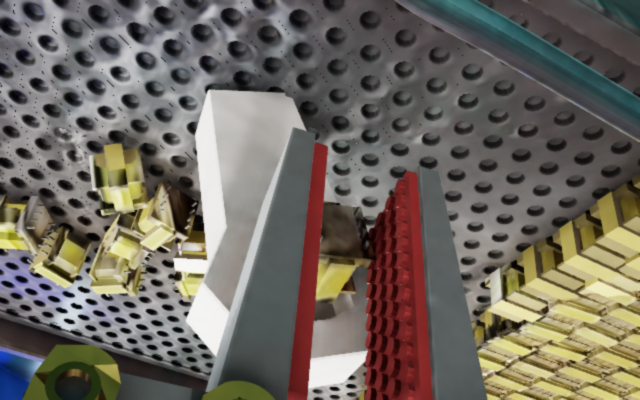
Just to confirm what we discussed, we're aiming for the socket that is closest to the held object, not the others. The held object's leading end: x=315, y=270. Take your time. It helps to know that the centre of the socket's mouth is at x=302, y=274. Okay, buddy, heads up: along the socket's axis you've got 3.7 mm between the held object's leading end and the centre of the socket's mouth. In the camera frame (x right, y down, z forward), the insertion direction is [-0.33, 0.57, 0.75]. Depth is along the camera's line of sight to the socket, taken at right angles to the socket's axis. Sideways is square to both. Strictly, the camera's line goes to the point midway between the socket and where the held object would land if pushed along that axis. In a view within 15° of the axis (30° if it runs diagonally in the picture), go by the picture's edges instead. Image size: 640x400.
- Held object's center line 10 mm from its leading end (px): x=330, y=241
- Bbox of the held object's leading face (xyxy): [280, 239, 350, 303]
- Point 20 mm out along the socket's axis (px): x=332, y=227
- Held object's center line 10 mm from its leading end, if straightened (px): x=330, y=247
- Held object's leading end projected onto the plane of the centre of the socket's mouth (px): x=309, y=278

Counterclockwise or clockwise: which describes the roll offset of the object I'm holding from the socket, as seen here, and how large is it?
Clockwise, 10°.

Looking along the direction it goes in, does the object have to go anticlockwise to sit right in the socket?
Yes

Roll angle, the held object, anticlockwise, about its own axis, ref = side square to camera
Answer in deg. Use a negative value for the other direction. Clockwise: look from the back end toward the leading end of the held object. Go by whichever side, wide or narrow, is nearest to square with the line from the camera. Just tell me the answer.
30

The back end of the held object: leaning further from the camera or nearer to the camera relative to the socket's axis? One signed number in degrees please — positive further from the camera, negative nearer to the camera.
8

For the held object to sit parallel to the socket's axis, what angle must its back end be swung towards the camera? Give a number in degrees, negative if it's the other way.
8

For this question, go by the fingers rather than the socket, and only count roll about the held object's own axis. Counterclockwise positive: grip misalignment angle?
+13°
